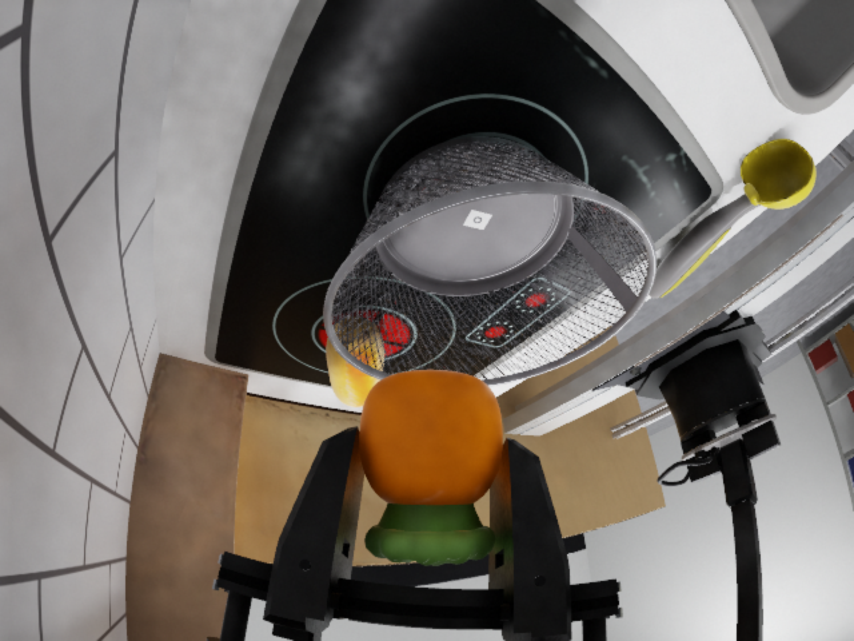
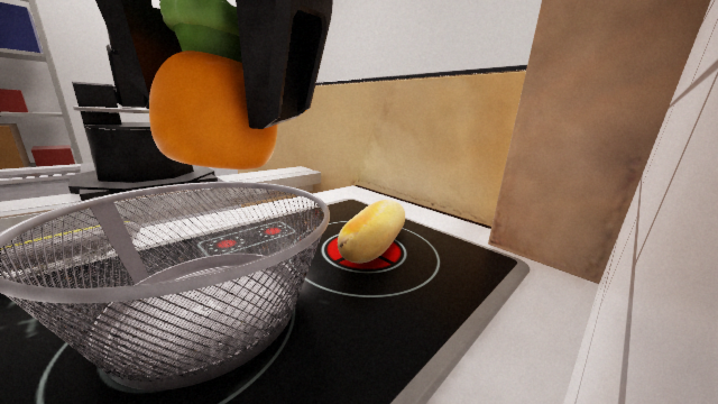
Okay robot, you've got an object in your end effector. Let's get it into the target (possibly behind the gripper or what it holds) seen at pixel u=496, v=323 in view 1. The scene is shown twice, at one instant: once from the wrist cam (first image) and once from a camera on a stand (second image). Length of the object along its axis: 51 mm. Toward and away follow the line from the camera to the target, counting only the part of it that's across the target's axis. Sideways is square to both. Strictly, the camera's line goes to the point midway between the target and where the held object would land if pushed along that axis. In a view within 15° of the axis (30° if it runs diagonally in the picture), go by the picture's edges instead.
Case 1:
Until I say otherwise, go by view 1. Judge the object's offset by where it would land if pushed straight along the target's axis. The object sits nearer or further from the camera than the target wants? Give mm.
Nearer, 16 mm.
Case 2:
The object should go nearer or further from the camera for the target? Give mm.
Further, 16 mm.
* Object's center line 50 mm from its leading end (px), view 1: x=430, y=557
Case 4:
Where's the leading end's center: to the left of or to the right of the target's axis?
Left
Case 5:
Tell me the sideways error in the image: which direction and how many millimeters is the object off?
Left, 24 mm
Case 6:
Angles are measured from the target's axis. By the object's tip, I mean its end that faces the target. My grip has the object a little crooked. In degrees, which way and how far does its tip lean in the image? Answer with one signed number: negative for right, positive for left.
-6°
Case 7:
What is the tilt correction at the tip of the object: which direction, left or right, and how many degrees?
Left, 6°
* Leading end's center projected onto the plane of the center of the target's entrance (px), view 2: x=226, y=229
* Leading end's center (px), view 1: x=431, y=383
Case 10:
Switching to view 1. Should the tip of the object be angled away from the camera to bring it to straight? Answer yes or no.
yes
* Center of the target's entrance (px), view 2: x=195, y=211
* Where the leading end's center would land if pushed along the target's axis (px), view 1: x=424, y=309
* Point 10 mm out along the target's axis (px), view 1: x=501, y=346
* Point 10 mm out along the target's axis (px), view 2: x=192, y=191
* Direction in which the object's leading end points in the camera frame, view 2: [-0.16, 0.96, 0.21]
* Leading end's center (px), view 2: x=217, y=163
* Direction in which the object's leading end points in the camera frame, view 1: [0.01, -0.90, 0.44]
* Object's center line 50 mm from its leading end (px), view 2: x=225, y=14
